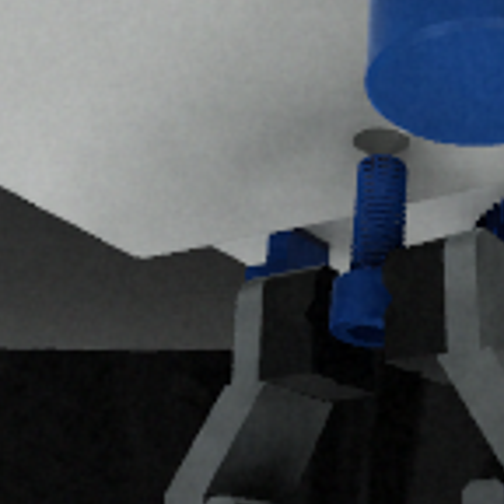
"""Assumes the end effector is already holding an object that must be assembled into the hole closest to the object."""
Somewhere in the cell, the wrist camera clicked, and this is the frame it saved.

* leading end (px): (383, 167)
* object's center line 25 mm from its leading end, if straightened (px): (378, 316)
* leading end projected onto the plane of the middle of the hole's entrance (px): (383, 152)
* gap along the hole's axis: 2.6 mm
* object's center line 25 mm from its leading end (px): (374, 313)
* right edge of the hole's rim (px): (410, 143)

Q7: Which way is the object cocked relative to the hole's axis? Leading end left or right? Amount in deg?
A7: right, 2°

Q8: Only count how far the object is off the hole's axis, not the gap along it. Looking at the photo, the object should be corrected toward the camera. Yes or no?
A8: Yes

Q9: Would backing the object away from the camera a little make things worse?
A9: Yes
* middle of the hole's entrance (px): (381, 142)
